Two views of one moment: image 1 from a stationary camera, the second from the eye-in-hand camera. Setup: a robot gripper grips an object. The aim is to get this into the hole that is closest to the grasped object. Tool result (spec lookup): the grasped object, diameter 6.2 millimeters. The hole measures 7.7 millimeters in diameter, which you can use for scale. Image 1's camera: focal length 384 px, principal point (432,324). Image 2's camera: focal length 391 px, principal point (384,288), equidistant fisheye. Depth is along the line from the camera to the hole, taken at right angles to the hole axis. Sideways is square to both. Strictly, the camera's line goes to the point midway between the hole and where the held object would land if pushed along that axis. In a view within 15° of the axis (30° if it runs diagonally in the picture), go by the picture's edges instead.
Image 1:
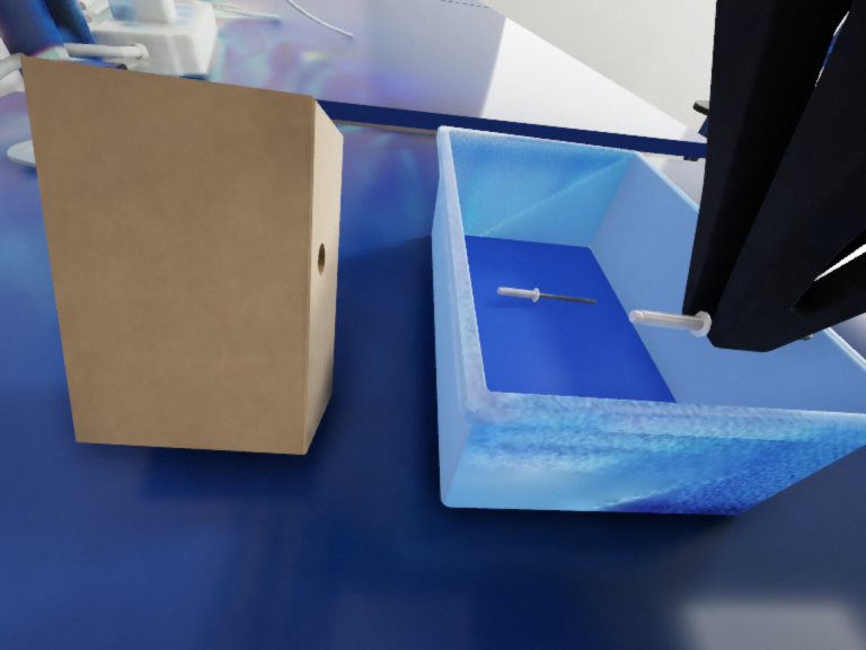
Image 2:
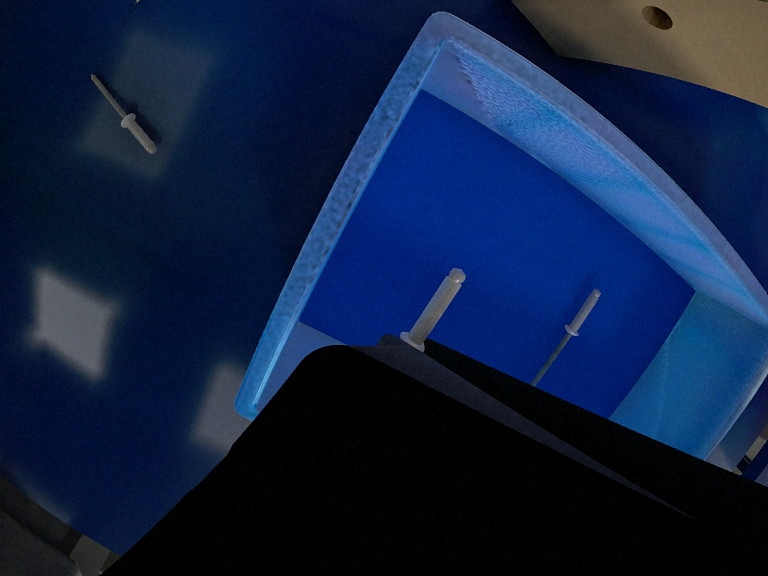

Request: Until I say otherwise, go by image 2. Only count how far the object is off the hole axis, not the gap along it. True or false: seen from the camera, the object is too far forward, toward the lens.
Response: True
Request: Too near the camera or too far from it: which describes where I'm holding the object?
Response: Too near the camera.
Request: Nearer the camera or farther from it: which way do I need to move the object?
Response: Farther from it.
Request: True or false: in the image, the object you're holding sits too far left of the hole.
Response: True
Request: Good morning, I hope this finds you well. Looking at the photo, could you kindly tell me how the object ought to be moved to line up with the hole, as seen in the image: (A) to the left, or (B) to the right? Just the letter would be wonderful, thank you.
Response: B
